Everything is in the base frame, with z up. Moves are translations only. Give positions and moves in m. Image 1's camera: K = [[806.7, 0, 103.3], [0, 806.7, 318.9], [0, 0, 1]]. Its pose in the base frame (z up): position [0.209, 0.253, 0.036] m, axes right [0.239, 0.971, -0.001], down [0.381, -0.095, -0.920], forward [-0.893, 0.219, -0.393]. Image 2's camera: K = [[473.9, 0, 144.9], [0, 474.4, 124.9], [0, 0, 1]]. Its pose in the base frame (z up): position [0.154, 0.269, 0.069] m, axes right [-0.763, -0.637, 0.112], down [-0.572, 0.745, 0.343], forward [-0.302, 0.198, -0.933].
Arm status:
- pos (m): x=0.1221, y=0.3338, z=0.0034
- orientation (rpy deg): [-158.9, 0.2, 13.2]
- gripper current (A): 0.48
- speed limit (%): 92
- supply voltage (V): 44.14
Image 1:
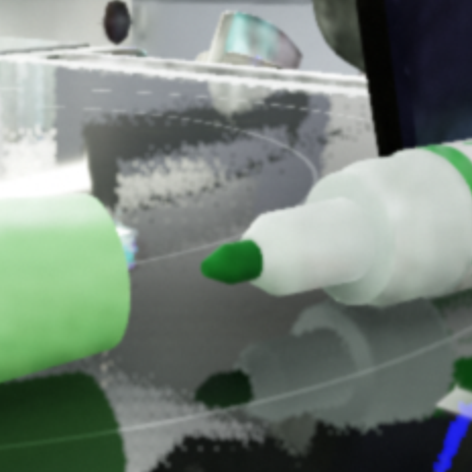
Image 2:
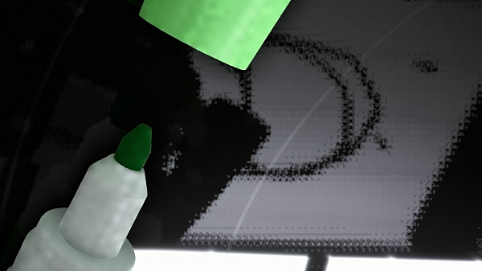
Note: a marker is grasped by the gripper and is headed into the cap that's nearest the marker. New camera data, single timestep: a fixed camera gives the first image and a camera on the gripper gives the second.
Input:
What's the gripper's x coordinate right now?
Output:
0.1221 m
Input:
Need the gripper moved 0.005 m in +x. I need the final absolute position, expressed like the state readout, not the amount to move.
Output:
x=0.1271, y=0.3338, z=0.0034
